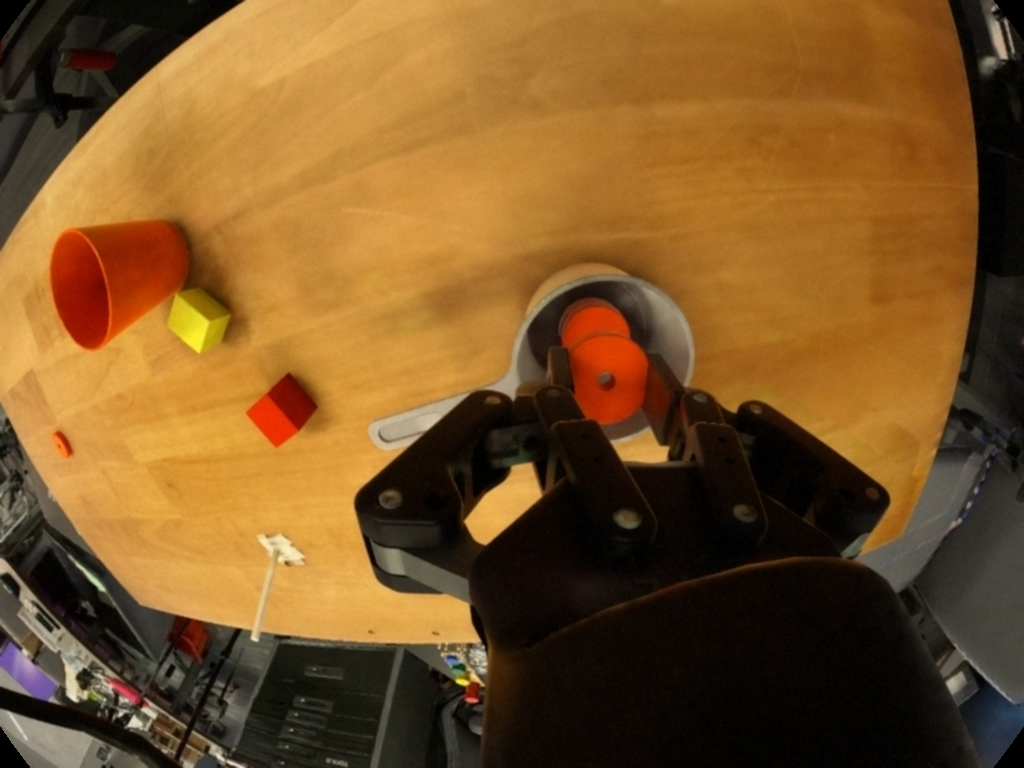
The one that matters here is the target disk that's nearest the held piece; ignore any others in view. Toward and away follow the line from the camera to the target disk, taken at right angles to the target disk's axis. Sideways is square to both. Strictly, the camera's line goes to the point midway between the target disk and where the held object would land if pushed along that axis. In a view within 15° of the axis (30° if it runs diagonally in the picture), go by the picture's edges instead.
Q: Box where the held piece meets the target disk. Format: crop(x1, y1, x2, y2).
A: crop(500, 230, 690, 420)
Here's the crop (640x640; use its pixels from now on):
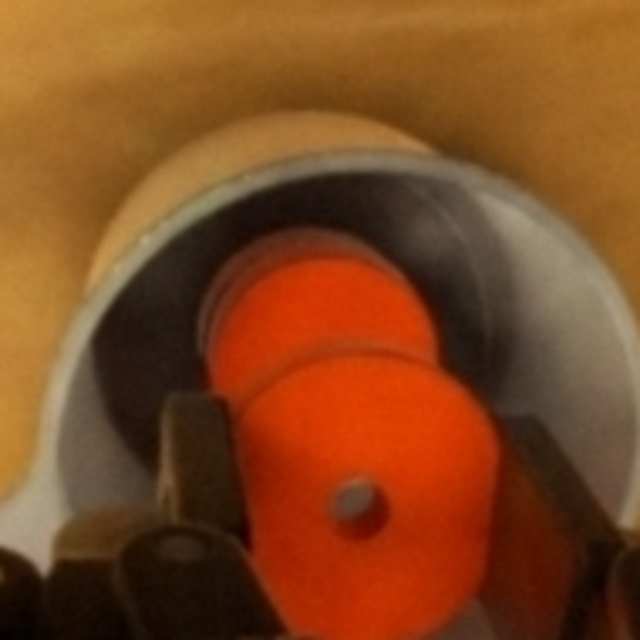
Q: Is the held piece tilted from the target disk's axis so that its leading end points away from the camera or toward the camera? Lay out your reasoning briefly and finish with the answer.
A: Leading end at (346, 485)
10 mm back along its center line: (362, 507)
If it were straight, that would be at (360, 522)
The difference has a component of 12.7 px toward the camera
At about 7.53 px/mm, that's 12.7 / 7.53 = 1.7 mm
Its tail end leans asin(1.7 / 10) = 10° that way, so its leading end points away from the camera
=> away
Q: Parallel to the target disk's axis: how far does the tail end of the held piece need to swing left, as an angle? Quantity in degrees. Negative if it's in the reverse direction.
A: 5
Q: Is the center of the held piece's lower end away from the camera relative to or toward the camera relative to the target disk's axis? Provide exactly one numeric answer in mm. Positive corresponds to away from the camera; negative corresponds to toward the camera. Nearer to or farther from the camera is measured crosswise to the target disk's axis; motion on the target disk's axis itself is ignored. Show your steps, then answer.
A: Leading end at (346, 485), target disk at (326, 368)
Gap along the axis ≈ 53.4 mm
Pushed straight on, it lands at (292, 338)
Its miss has a component of 40.7 px toward the camera
Scale that way ≈ 5.89 px/mm
Offset = 40.7 / 5.89 = 6.9 mm
=> -6.9
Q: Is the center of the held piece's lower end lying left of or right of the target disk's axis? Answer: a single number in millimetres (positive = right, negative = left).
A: -3.3
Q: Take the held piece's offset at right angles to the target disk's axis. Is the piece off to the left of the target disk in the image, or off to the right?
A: It's off to the left.
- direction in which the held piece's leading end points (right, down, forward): [0.02, -0.28, 0.96]
